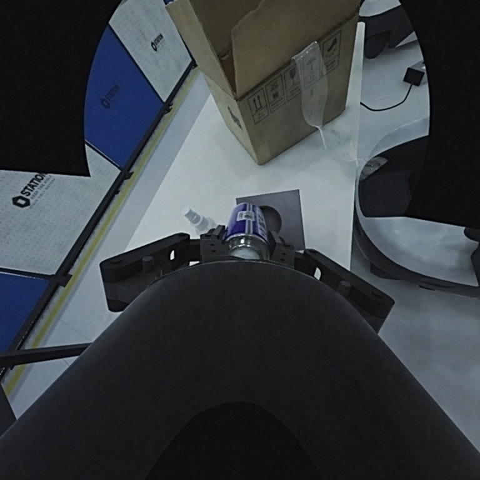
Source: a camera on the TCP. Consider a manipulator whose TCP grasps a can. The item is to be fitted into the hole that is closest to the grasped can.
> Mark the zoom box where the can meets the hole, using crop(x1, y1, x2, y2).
crop(130, 150, 290, 310)
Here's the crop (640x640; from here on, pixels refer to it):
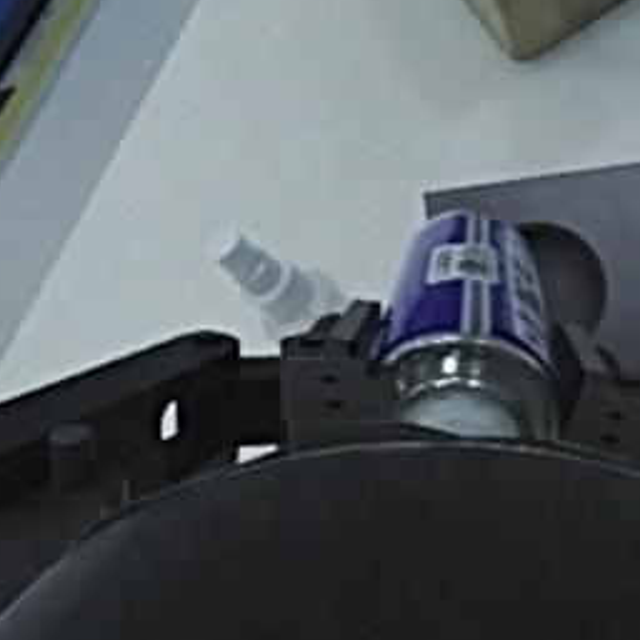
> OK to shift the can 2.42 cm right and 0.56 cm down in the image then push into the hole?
No. Swing the can's tail end 25.3 degrees up in the image, pivoting on its leading end. Then make that move, and guide it straight in.
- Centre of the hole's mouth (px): (536, 293)
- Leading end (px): (467, 275)
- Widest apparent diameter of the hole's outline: 142 px
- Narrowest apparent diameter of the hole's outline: 140 px
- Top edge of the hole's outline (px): (536, 222)
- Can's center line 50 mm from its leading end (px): (463, 344)
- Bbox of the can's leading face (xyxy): [400, 209, 534, 334]
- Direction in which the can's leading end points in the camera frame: [0.06, -0.48, 0.87]
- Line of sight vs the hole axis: 6.4 degrees
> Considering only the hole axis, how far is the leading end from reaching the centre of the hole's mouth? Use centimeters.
Can't tell exactly when looking along the axis: about 0.90 to 3.30 cm. A look from the side would help.
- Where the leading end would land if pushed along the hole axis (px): (467, 277)
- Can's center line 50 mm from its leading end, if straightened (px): (467, 261)
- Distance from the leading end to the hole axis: 2.48 cm
